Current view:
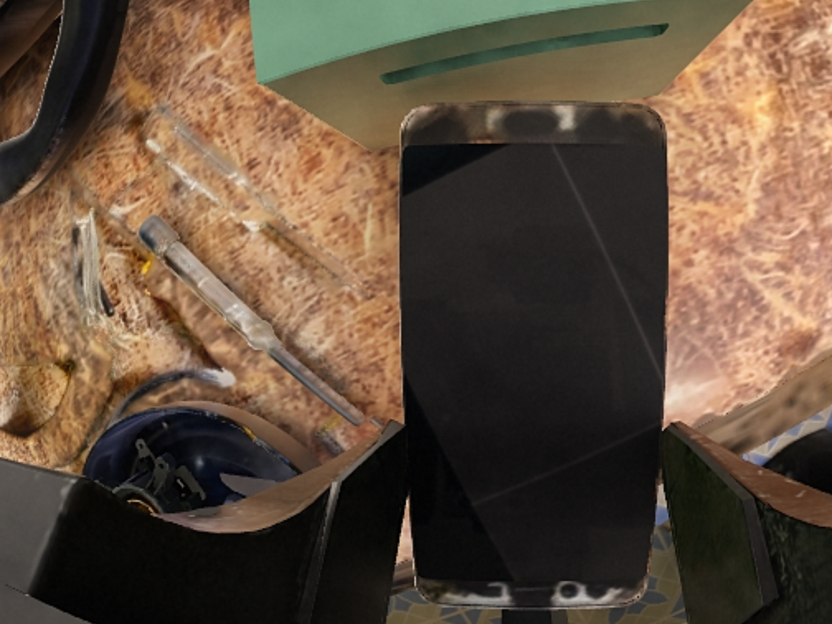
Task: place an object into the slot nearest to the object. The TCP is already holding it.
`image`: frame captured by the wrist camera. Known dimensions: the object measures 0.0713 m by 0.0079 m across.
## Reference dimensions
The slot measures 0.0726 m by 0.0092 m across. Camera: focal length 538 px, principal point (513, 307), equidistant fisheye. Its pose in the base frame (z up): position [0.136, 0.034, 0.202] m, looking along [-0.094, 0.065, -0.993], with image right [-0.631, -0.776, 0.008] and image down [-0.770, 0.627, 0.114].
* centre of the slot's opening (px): (526, 49)
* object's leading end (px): (533, 103)
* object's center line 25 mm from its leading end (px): (534, 194)
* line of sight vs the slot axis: 70 deg
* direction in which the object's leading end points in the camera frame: [0.00, -1.00, -0.09]
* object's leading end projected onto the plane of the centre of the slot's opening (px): (525, 68)
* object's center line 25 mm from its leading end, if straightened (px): (552, 192)
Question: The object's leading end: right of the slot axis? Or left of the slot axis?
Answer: left
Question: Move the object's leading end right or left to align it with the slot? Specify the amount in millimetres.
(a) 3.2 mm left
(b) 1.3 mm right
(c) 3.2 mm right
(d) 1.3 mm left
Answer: b
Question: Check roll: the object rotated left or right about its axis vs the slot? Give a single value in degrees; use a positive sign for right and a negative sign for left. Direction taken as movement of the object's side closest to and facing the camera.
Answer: -1
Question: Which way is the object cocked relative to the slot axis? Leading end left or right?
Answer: right
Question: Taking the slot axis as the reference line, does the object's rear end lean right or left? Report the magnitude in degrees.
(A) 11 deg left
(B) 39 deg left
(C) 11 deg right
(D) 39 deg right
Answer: A
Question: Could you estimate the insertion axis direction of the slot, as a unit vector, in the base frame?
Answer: [0.89, -0.46, 0.00]
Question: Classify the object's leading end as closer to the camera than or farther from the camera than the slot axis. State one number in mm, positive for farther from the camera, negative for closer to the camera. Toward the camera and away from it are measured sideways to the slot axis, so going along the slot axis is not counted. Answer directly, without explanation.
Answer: 15.0
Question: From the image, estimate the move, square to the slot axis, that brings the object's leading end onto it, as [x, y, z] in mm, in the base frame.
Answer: [0.1, 0.2, 15.0]
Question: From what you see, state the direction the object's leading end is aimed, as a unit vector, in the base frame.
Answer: [0.78, -0.63, -0.03]
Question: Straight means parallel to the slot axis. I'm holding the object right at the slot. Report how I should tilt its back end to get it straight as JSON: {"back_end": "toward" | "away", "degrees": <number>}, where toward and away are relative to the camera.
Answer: {"back_end": "away", "degrees": 3}
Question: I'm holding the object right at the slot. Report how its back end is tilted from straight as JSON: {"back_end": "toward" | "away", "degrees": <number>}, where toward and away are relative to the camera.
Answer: {"back_end": "toward", "degrees": 3}
